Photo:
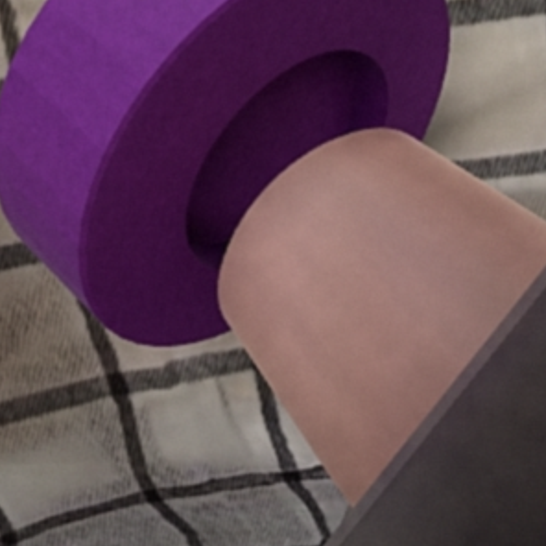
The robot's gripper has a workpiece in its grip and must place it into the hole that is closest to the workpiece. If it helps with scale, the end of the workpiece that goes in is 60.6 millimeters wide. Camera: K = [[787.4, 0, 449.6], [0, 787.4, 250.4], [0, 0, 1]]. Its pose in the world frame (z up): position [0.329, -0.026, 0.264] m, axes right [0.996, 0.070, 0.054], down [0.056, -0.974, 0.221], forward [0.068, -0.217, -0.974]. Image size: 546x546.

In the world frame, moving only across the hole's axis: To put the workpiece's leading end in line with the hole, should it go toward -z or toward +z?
-z
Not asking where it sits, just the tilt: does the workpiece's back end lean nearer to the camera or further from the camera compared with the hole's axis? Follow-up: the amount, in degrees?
8 degrees nearer
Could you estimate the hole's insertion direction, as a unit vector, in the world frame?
[-0.75, 0.46, -0.47]
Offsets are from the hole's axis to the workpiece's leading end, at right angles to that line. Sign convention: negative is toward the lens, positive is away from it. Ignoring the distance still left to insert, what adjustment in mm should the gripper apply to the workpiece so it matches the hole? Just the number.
1.9
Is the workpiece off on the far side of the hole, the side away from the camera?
No
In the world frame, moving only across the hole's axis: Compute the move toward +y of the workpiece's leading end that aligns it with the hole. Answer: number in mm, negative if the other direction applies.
4.9
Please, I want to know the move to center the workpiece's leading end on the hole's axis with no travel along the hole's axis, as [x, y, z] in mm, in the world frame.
[4.9, 4.9, -3.0]
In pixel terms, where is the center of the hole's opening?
[296, 166]
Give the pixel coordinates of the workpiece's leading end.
[327, 234]
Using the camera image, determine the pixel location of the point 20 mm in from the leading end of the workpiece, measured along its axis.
[383, 287]
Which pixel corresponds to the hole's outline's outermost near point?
[236, 112]
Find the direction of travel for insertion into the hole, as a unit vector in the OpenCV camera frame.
[-0.74, -0.60, 0.31]
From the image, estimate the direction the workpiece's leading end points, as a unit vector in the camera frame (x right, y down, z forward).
[-0.68, -0.59, 0.44]
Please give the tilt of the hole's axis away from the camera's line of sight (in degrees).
60
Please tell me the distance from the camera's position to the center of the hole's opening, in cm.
19.2 cm
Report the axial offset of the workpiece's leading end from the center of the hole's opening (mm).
18.5
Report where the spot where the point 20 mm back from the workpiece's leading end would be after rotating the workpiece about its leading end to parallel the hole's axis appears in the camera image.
[390, 287]
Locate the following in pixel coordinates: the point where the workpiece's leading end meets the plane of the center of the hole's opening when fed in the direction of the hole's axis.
[272, 187]
